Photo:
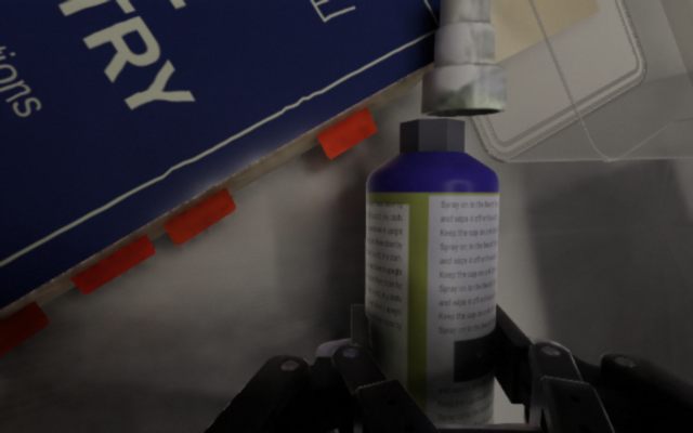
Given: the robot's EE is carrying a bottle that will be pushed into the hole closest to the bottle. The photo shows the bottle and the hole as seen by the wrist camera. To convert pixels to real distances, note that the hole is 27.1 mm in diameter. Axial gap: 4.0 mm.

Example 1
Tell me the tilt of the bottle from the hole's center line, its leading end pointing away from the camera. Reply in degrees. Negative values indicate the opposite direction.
6.1

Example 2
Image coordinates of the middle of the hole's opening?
[462, 112]

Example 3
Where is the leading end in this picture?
[431, 124]

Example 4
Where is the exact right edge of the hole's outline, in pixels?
[500, 111]

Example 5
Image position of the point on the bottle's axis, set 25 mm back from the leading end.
[430, 188]

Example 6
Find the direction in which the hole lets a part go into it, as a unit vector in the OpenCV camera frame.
[-0.02, -0.99, -0.17]

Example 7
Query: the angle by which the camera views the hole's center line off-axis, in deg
84.9°

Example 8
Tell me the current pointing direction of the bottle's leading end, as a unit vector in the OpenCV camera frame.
[0.00, -1.00, -0.06]

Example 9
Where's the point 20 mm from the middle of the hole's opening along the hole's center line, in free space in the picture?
[460, 165]

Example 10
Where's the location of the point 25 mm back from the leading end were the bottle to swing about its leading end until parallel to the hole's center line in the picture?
[430, 188]

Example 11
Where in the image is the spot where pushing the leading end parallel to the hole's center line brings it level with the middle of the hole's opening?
[431, 113]

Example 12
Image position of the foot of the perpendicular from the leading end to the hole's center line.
[461, 123]
